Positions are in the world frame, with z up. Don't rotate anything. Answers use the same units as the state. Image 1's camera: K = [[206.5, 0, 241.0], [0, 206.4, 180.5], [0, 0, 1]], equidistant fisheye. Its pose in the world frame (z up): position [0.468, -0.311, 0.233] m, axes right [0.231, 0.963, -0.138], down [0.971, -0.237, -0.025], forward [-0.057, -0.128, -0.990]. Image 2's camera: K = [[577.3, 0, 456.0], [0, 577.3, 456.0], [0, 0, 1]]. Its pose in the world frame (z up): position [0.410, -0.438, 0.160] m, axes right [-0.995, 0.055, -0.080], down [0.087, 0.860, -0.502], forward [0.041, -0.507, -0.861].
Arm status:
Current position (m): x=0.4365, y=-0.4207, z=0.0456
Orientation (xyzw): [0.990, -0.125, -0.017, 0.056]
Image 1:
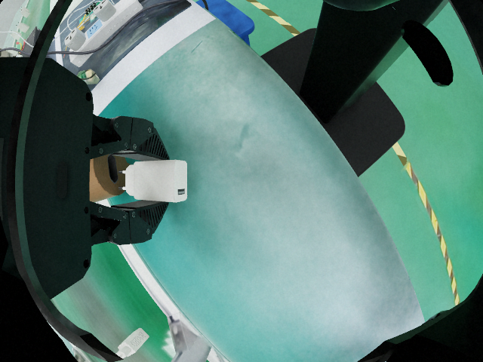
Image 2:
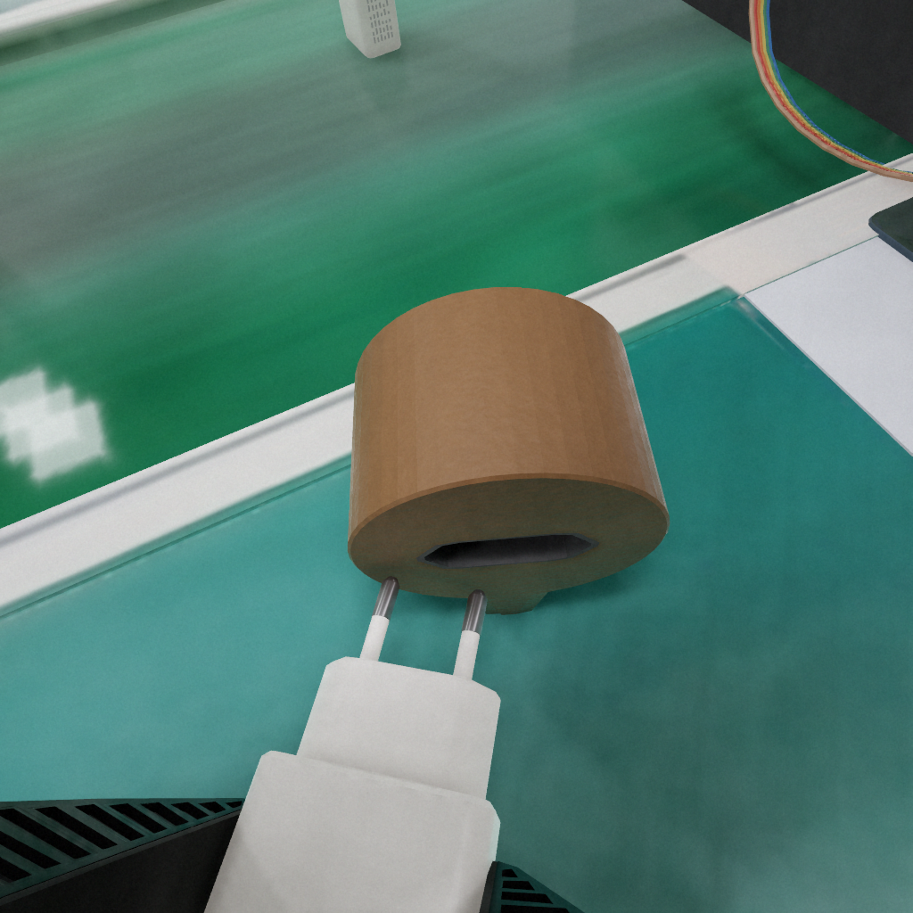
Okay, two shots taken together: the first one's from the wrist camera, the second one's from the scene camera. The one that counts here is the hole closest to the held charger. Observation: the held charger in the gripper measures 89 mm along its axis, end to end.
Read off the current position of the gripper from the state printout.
x=0.4365, y=-0.4207, z=0.0456
